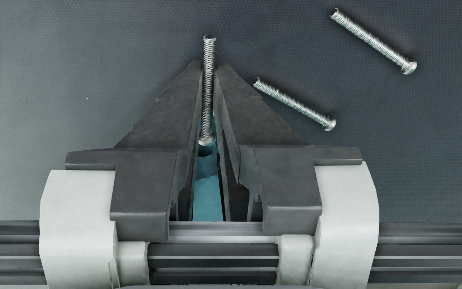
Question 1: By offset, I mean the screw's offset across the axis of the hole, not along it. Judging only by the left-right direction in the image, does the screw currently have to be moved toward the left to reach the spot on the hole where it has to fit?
Yes
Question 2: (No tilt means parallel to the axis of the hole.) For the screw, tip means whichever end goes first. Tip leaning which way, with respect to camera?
Toward the camera.
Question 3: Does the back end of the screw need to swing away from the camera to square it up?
No
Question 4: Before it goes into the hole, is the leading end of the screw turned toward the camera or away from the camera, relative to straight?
toward
